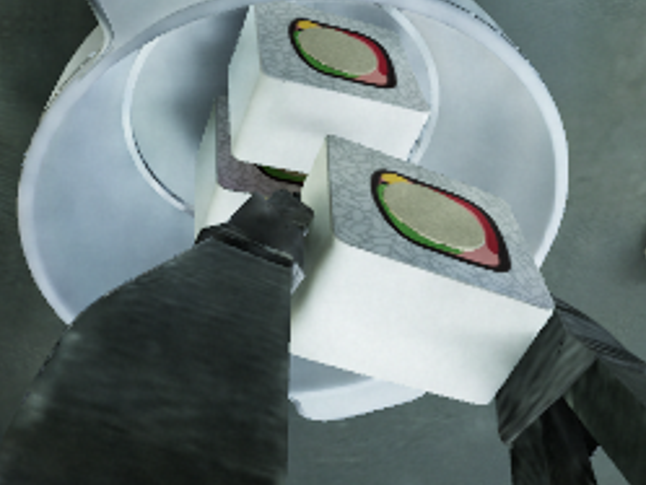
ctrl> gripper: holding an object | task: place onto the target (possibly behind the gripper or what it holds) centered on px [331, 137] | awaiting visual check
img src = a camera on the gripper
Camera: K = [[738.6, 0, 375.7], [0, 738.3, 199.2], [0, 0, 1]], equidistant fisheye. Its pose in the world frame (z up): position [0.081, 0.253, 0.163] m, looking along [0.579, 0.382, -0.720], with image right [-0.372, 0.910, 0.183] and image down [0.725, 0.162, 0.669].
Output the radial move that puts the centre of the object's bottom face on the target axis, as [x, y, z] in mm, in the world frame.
[-12.1, -12.1, 0.0]
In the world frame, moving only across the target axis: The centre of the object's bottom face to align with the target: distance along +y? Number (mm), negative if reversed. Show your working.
Move right ≈ -4.1 mm, along [-0.52, 0.85, 0.00]
Move to the far side ≈ -16.7 mm, along [0.85, 0.52, 0.00]
y: -4.1 × 0.85 + -16.7 × 0.52 = -12.2 mm
Answer: -12.2
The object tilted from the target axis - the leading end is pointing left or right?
right
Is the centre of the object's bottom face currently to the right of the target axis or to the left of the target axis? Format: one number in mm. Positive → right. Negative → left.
4.1
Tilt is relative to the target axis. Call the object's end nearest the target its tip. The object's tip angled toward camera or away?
away
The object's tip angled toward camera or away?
away
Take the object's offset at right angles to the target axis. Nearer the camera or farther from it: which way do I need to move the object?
Nearer the camera.
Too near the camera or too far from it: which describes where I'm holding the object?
Too far from it.
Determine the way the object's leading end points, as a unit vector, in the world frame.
[0.19, 0.18, -0.97]
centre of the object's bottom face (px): (369, 212)
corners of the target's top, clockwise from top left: (263, 76), (429, 113), (389, 189), (233, 161)
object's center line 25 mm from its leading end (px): (379, 278)
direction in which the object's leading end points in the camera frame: [-0.09, -0.48, 0.87]
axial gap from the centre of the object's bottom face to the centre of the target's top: 7.2 mm
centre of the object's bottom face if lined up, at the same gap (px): (336, 159)
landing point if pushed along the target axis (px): (363, 189)
